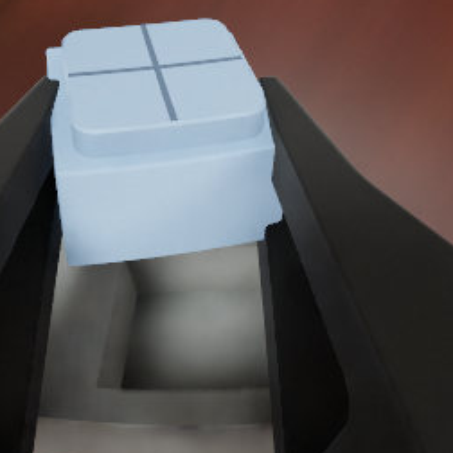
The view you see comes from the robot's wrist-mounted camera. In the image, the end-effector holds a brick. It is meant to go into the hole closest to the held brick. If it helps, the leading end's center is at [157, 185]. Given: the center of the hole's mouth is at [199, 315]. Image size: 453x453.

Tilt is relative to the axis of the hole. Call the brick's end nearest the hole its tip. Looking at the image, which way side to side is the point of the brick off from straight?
Left
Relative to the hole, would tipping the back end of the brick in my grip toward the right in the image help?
No
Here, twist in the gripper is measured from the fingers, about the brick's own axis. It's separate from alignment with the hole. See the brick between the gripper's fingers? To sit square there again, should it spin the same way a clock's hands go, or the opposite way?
It should spin the same way as a clock's hands, by 12°.
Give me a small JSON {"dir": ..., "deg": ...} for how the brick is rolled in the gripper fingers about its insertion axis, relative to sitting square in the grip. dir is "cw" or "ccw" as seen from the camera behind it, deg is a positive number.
{"dir": "ccw", "deg": 12}
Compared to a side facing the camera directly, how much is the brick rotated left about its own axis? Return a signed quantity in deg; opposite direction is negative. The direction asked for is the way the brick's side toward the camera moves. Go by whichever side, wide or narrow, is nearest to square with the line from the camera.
-10
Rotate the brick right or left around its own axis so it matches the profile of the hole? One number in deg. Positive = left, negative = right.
17
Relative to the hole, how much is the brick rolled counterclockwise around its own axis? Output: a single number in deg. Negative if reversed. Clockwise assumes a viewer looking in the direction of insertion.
17
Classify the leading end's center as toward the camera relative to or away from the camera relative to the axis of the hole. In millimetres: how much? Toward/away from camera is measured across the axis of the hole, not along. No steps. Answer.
Away, 8.9 mm
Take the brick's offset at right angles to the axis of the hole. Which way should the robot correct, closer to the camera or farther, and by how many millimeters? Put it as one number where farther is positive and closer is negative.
-8.9 mm
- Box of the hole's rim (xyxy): [95, 243, 293, 388]
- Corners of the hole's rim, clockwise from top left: [123, 252], [288, 243], [293, 385], [95, 388]
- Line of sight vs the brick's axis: 46 degrees
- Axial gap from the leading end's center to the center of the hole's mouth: 27.6 mm
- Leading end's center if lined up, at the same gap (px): [175, 219]
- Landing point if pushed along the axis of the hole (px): [182, 282]
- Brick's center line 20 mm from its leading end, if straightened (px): [133, 91]
